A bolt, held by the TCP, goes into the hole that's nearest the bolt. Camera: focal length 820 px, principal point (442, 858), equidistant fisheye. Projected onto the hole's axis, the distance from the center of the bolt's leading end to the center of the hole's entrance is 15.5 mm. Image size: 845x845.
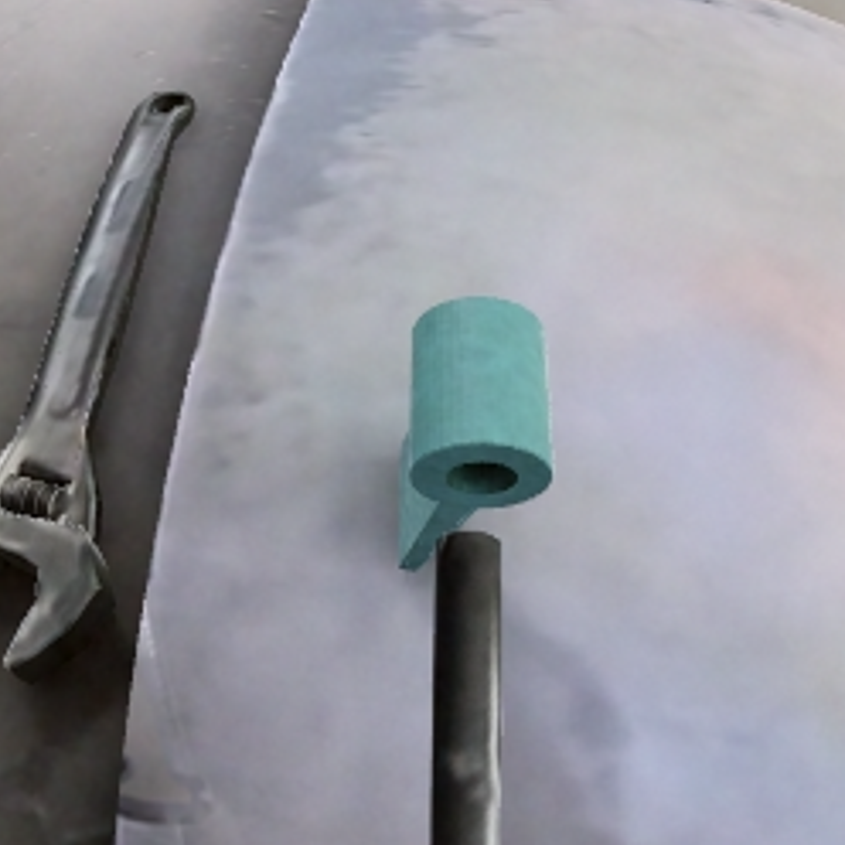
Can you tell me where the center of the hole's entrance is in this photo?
(481, 478)
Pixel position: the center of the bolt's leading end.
(468, 541)
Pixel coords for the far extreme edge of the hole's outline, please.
(481, 494)
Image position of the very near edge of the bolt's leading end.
(467, 529)
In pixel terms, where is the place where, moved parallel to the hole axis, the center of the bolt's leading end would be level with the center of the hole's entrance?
(467, 474)
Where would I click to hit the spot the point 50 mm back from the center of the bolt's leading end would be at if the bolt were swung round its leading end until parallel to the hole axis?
(470, 788)
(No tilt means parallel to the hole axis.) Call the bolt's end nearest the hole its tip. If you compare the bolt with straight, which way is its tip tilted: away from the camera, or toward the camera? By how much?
Toward the camera, 3 degrees
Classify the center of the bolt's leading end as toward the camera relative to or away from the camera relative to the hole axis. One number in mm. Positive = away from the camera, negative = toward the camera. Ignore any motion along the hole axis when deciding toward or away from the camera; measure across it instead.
-2.0
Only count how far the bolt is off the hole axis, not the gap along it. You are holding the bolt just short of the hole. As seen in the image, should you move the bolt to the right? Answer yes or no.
Yes
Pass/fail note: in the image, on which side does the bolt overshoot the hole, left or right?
Left
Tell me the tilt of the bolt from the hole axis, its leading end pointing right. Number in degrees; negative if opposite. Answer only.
1
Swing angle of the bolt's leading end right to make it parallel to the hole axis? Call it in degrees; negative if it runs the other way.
-1
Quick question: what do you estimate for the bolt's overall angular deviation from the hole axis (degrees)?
3 degrees
